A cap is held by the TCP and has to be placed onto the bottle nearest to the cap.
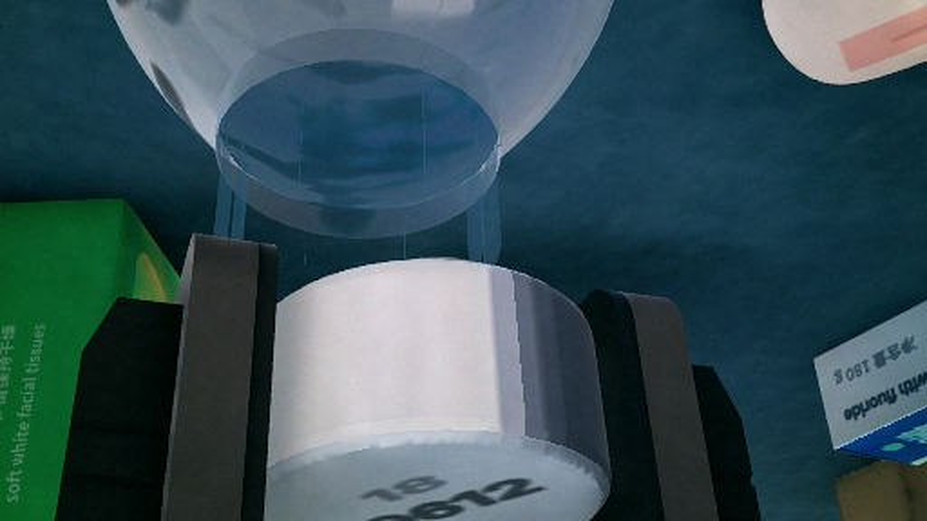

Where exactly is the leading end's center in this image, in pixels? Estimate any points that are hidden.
(422, 342)

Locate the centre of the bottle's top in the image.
(357, 273)

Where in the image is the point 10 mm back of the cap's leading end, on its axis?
(425, 446)

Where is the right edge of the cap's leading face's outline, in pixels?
(589, 339)

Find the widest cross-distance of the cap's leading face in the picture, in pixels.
341

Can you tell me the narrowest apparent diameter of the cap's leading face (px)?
162

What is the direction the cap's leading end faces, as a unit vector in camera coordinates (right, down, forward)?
[-0.05, -0.84, 0.54]

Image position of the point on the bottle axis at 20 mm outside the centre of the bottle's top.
(353, 496)

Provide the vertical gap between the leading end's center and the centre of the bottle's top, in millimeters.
3

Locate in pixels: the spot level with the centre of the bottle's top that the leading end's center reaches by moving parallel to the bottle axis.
(421, 315)

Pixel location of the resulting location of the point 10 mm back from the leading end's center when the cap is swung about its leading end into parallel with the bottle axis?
(423, 446)

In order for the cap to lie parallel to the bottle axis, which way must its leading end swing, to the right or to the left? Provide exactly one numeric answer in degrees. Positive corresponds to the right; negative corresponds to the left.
1

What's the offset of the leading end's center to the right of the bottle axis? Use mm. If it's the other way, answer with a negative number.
6

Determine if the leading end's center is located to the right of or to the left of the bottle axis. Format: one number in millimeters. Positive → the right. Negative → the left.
6

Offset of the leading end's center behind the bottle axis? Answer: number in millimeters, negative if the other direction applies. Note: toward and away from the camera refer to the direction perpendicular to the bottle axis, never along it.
7
